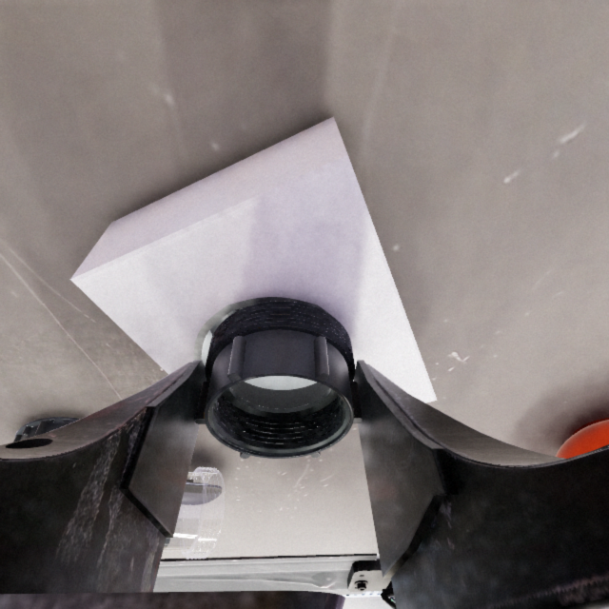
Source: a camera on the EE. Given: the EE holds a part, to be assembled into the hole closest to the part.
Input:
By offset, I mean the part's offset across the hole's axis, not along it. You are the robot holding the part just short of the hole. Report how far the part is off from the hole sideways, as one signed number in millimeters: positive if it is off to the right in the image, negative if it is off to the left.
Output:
+3.4 mm

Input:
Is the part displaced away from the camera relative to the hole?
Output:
No
